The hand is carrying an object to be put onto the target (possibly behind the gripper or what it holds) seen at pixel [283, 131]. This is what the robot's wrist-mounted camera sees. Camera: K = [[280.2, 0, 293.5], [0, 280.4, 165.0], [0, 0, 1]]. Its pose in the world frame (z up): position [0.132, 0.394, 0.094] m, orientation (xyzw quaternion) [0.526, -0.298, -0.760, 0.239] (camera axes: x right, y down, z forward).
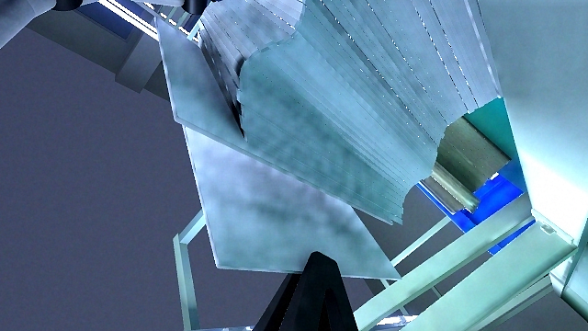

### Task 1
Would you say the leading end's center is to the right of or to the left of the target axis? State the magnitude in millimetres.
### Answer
35.1 mm right
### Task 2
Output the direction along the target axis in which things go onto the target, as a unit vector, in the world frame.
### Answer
[0.00, 0.00, -1.00]
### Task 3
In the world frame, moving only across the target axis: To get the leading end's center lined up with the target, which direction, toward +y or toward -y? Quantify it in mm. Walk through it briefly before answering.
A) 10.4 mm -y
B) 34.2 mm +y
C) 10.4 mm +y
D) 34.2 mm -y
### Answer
Move to the right ≈ -35.1 mm, along [-0.22, -0.98, 0.00]
Move away from the viewer ≈ -1.1 mm, along [-0.98, 0.22, 0.00]
y: -35.1 × -0.98 + -1.1 × 0.22 = 34.2 mm
Final answer: B
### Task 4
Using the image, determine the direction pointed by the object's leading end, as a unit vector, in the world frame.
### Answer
[0.02, -0.01, -1.00]
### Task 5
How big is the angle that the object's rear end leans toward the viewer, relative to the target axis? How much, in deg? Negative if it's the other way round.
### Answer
-2
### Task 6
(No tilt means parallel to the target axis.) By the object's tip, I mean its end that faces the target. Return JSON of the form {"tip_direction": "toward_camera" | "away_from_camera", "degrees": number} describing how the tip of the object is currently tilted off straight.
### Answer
{"tip_direction": "toward_camera", "degrees": 2}
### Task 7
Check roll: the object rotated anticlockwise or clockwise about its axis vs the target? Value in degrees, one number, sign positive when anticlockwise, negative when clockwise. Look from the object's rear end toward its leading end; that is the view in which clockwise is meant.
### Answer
-2
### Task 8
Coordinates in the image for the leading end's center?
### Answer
x=301, y=195
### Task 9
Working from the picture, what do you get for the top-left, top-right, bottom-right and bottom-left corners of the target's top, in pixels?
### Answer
x=152, y=17, x=317, y=134, x=392, y=226, x=172, y=122
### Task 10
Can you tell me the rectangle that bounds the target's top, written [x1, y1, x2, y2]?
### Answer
[152, 17, 392, 226]
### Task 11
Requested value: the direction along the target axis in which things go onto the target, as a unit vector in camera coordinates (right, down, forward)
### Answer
[0.66, -0.70, -0.27]
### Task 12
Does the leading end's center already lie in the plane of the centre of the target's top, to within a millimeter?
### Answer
No
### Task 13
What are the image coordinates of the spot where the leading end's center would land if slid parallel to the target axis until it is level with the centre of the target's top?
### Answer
x=325, y=170
